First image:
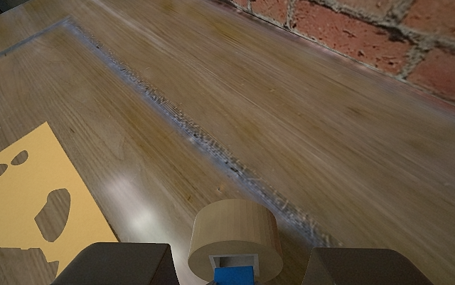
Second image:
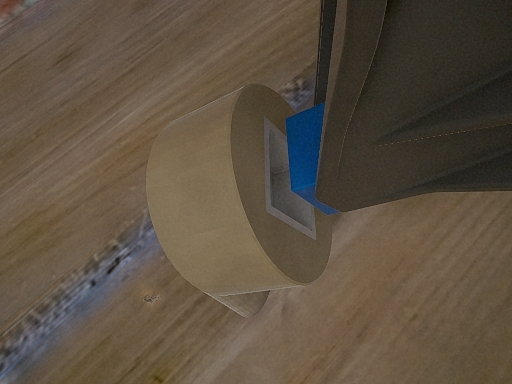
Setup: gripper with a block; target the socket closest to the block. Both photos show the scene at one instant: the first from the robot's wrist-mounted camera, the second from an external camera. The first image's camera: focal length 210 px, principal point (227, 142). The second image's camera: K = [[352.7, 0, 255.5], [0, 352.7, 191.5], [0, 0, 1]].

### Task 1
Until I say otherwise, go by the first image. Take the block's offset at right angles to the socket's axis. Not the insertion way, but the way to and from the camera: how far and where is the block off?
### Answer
3.6 mm too close to the camera
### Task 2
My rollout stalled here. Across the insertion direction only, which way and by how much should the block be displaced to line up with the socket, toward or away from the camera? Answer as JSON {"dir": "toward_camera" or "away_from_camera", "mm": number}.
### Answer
{"dir": "away_from_camera", "mm": 3.6}
